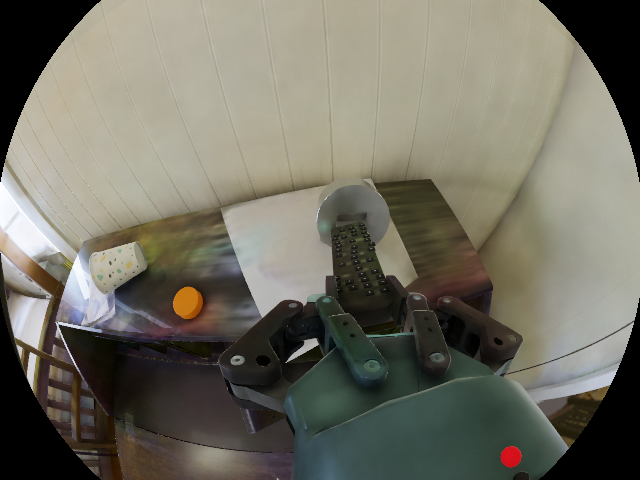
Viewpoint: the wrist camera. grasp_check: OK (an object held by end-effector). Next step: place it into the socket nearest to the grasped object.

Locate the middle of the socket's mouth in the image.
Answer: (354, 221)
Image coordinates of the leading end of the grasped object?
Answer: (348, 230)
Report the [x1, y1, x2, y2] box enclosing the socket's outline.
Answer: [335, 211, 372, 231]
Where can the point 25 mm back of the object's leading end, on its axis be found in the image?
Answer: (350, 240)
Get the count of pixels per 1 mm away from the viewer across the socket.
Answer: 0.7
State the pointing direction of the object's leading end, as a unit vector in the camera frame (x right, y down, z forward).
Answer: [0.02, -0.46, 0.89]
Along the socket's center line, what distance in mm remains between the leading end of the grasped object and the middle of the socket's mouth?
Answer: Hard to tell at this size: roughly 0 to 26 mm. A closer look would help.
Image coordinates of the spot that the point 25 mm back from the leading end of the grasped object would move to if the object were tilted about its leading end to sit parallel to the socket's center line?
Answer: (350, 240)
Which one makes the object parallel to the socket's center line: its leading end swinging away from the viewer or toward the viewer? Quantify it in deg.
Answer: 1 degree toward
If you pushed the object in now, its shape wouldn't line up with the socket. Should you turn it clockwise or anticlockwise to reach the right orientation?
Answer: Turn it clockwise.
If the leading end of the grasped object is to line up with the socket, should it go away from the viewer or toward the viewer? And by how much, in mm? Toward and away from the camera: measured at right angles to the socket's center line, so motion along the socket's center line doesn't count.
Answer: 6.6 mm toward
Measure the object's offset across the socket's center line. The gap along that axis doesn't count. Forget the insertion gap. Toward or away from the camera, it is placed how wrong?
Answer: Too far away from the camera
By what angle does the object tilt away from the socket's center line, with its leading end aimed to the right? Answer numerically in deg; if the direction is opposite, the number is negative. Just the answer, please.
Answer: 1
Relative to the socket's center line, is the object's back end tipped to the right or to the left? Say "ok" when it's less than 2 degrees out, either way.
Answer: ok
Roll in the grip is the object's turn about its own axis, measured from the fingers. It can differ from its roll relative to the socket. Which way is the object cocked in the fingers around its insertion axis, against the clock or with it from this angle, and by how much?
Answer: Against the clock, 15°
